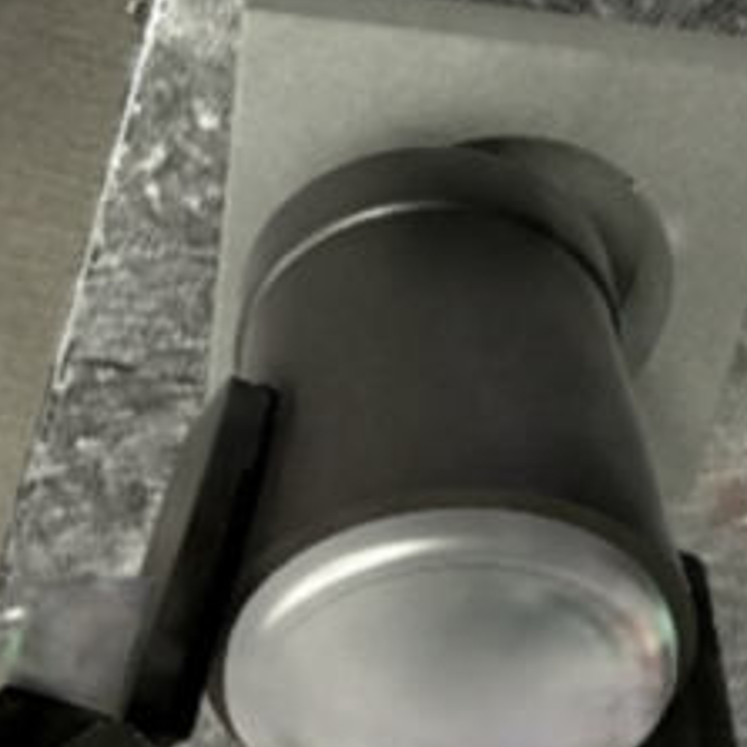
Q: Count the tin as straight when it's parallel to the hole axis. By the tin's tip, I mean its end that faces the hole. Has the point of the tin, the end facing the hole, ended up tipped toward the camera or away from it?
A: Toward the camera
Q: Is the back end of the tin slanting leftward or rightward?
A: It slants leftward.
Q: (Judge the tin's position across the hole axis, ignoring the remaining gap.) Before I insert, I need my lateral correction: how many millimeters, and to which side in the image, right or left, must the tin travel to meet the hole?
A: 15 mm, right
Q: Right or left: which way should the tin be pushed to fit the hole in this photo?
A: It should be pushed to the right.
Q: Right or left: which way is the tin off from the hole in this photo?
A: It's off to the left.
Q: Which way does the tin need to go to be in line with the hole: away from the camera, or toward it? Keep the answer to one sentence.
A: It needs to go away from the camera.
